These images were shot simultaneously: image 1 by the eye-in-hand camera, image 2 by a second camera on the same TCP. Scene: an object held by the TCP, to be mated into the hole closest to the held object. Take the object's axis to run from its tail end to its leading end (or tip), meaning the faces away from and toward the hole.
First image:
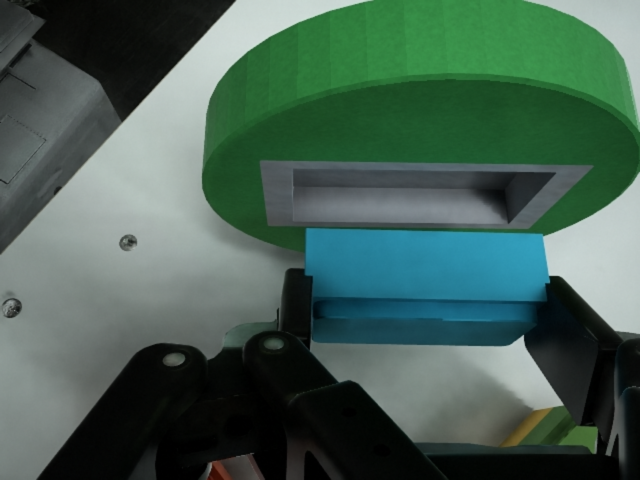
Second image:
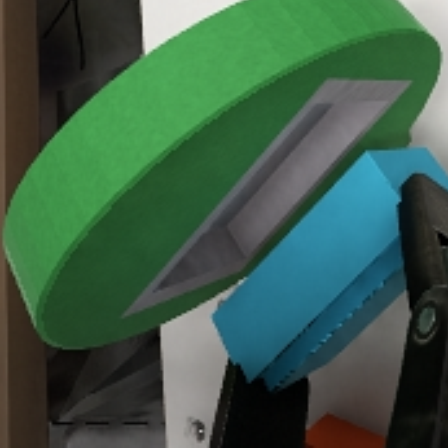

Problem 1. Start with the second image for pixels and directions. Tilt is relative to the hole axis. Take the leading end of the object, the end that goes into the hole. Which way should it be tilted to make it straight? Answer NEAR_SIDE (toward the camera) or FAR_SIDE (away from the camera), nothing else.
NEAR_SIDE
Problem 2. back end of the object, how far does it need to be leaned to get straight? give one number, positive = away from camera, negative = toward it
+3°
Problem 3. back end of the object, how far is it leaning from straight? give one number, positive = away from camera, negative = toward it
-3°
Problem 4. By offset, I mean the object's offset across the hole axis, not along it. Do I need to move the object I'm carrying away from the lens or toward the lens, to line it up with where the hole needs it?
I need to move it toward the lens.
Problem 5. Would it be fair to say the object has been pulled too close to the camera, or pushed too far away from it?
pushed
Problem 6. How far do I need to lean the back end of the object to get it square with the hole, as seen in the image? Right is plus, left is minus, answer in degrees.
3°
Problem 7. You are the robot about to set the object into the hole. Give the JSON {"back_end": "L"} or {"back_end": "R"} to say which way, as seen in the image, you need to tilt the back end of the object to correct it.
{"back_end": "R"}
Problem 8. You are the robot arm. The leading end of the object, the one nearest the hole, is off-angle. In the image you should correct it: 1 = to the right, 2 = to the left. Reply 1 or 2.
2
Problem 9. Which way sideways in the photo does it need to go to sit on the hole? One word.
left
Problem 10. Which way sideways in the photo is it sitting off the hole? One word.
right
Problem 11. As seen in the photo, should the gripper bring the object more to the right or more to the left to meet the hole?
It should bring it more to the left.
